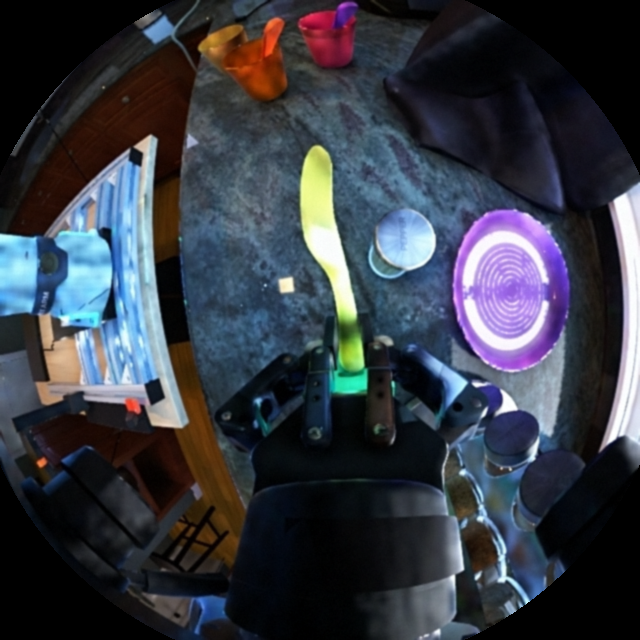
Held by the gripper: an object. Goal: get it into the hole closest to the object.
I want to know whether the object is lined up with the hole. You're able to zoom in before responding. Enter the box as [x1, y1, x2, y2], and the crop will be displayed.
[290, 280, 410, 400]
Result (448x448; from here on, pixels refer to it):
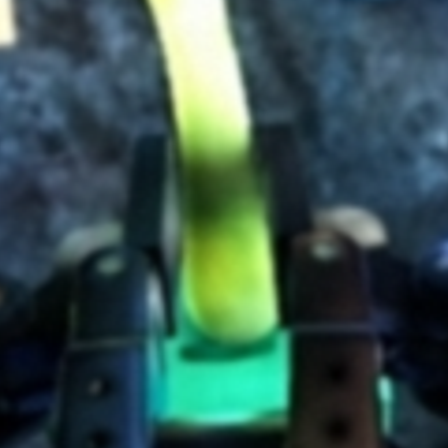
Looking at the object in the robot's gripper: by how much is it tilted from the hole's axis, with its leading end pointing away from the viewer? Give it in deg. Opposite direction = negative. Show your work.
Leading end at (241, 338)
50 mm back along its center line: (210, 171)
If it were straight, that would be at (220, 167)
The difference has a component of 2.2 px toward the viewer
At about 3.01 px/mm, that's 2.2 / 3.01 = 0.7 mm
Its rear end leans asin(0.7 / 50) = 1° that way, so its leading end points away from the viewer
=> 1
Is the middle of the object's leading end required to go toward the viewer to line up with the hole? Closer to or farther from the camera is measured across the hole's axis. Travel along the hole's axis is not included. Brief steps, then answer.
Leading end at (241, 338), hole at (227, 352)
Gap along the axis ≈ 1.0 mm
Pushed straight in, it lands at (242, 340)
Its miss has a component of 9.3 px away from the viewer
Scale that way ≈ 3.15 px/mm
Offset = 9.3 / 3.15 = 3.0 mm
=> yes
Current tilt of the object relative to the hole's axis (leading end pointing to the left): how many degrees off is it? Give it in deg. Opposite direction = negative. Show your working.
Leading end at (241, 338)
50 mm back along its center line: (210, 171)
If it were straight, that would be at (220, 167)
The difference has a component of 10.8 px to the left
At about 5.03 px/mm, that's 10.8 / 5.03 = 2.1 mm
Its rear end leans asin(2.1 / 50) = 2° that way, so its leading end points to the right
=> -2
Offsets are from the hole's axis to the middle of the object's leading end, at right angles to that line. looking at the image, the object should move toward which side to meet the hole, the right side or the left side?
the left side
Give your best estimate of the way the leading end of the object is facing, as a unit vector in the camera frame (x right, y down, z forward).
[0.22, 0.79, 0.57]
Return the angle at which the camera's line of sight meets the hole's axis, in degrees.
42
